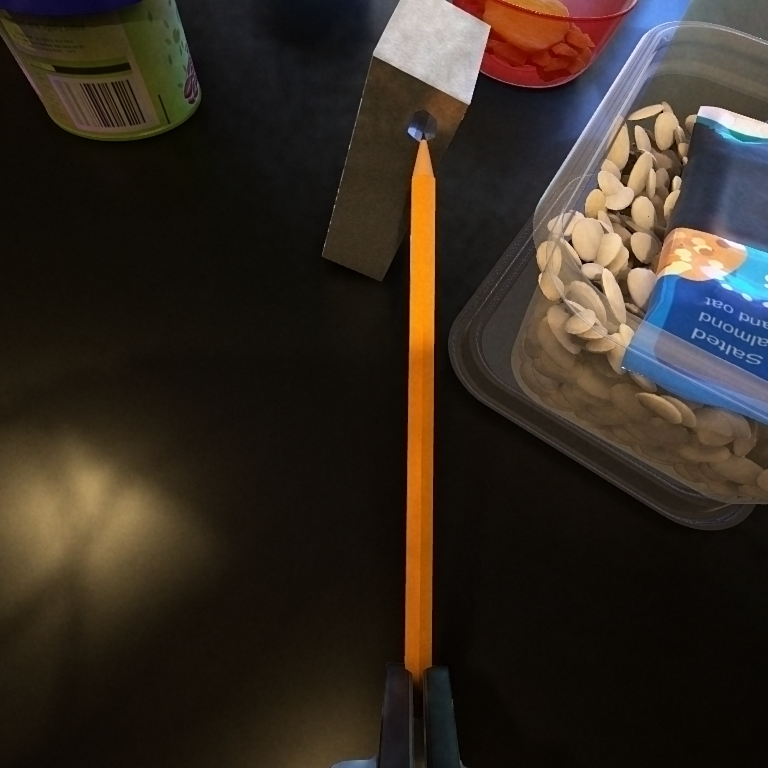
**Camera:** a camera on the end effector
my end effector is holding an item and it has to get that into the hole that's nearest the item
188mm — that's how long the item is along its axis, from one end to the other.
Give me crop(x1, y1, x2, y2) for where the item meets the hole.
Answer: crop(310, 70, 480, 240)
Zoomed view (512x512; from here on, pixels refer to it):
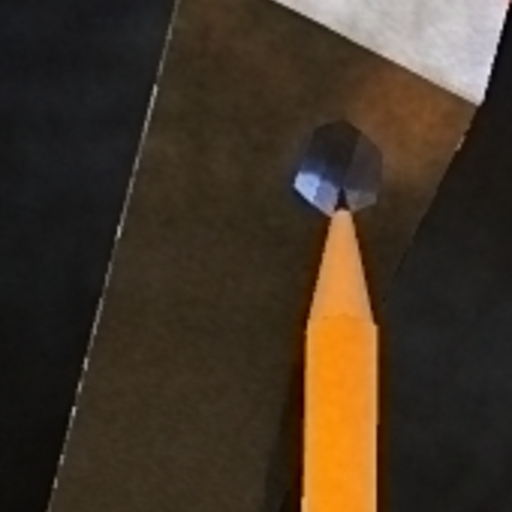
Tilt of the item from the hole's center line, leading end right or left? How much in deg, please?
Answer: 17° left
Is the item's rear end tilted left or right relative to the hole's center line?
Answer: Right
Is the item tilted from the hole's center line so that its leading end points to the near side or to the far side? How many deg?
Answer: 18° to the near side
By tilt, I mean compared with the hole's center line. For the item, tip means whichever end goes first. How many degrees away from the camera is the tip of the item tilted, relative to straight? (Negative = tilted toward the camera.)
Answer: -18°
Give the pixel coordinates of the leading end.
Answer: [342, 188]
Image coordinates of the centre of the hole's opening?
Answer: [337, 169]
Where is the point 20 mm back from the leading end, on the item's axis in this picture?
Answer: [340, 374]
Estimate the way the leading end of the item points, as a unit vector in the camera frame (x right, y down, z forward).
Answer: [0.02, -0.99, 0.10]
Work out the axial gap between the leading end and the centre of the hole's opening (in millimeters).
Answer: 2.8
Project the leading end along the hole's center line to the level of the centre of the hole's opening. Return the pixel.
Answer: [347, 173]
